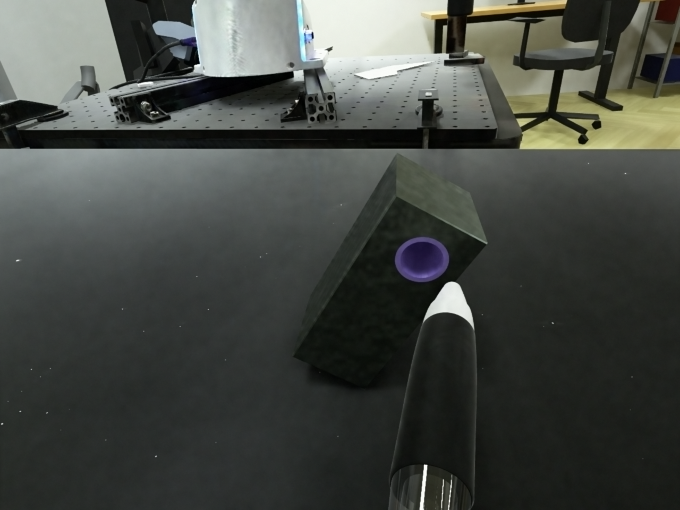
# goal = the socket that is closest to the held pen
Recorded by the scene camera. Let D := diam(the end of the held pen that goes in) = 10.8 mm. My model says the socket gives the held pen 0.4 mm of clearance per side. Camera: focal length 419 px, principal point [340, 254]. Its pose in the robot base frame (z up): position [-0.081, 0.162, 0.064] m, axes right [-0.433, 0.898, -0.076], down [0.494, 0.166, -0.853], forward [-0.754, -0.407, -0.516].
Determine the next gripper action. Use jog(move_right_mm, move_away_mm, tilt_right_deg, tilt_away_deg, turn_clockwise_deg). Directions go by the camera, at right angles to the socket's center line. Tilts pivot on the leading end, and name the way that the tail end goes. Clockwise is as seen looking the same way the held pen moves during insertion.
jog(-6.5, 0.1, 8, 8, 0)

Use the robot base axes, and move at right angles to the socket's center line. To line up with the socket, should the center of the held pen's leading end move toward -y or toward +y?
-y

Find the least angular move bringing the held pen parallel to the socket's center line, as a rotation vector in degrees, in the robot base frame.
[-2, 6, 9]

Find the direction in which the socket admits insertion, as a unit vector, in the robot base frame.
[-0.95, -0.32, 0.00]

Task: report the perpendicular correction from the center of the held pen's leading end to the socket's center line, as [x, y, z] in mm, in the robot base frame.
[2.1, -6.1, -1.1]

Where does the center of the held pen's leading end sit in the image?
[452, 288]

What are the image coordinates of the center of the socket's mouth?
[421, 260]

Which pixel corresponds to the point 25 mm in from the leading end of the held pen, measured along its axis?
[445, 354]

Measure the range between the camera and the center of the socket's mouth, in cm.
11.5 cm

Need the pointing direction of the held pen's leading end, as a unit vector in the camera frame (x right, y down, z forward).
[0.28, -0.42, 0.86]

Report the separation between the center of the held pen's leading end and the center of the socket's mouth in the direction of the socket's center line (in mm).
14.4

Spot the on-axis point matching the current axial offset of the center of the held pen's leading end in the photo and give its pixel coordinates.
[424, 292]

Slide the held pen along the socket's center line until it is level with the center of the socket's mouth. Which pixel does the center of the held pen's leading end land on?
[446, 256]
